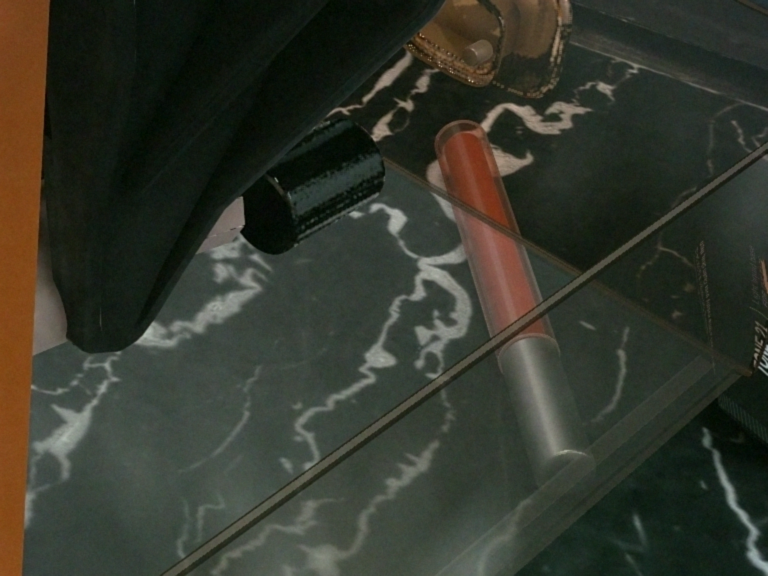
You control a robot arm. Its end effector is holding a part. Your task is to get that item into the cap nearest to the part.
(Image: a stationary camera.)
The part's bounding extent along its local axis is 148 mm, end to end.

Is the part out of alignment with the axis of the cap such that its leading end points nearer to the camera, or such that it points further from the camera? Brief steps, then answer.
Leading end at [218, 206]
10 mm back along its center line: [177, 219]
If it were straight, that would be at [176, 228]
The difference has a component of 4.4 px nearer to the camera
At about 3.44 px/mm, that's 4.4 / 3.44 = 1.3 mm
Its tail end leans asin(1.3 / 10) = 7° that way, so its leading end points further from the camera
=> further
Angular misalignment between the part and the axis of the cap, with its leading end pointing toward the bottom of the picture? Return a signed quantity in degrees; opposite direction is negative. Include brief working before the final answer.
Leading end at [218, 206]
10 mm back along its center line: [177, 219]
If it were straight, that would be at [176, 228]
The difference has a component of 7.5 px toward the top of the picture
At about 5.91 px/mm, that's 7.5 / 5.91 = 1.3 mm
Its tail end leans asin(1.3 / 10) = 7° that way, so its leading end points toward the bottom of the picture
=> 7
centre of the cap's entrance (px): [259, 210]
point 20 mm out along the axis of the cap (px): [178, 254]
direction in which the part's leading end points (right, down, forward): [0.62, -0.25, 0.74]
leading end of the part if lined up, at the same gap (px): [228, 227]
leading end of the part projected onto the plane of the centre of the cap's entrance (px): [249, 189]
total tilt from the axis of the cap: 10°
